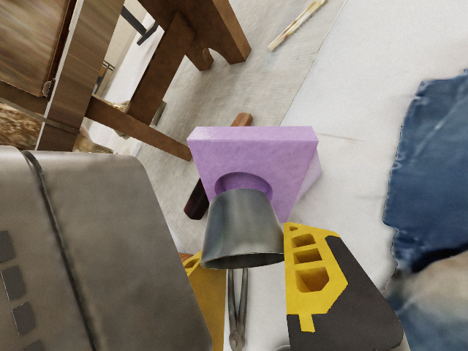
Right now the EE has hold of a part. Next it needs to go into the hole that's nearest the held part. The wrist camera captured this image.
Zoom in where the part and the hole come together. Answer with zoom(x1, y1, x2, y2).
zoom(140, 140, 320, 320)
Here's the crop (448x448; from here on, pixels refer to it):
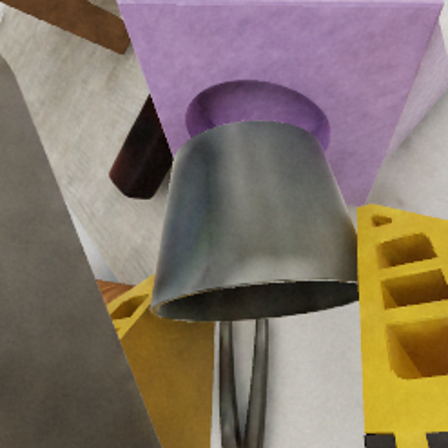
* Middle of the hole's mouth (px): (255, 133)
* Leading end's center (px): (247, 159)
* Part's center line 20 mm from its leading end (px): (254, 216)
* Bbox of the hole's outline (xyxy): [185, 80, 330, 172]
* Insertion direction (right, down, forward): [0.17, -0.70, 0.69]
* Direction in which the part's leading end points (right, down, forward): [-0.07, -0.76, 0.64]

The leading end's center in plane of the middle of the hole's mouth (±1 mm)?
No
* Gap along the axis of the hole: 17.5 mm
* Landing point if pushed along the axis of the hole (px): (254, 121)

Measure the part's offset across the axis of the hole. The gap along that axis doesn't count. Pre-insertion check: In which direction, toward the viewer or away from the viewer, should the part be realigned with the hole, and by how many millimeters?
Away from the viewer, 7.3 mm

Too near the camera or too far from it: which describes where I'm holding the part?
Too near the camera.

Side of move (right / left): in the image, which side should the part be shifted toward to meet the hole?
Right

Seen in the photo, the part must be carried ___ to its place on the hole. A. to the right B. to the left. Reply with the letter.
A

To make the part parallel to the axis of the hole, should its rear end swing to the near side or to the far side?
Near side

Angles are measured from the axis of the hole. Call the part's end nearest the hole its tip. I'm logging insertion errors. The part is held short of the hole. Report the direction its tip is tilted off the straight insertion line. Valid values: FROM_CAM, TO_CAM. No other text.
TO_CAM

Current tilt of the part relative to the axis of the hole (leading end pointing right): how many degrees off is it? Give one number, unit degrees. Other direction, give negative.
-14

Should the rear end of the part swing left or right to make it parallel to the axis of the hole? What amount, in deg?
14° left
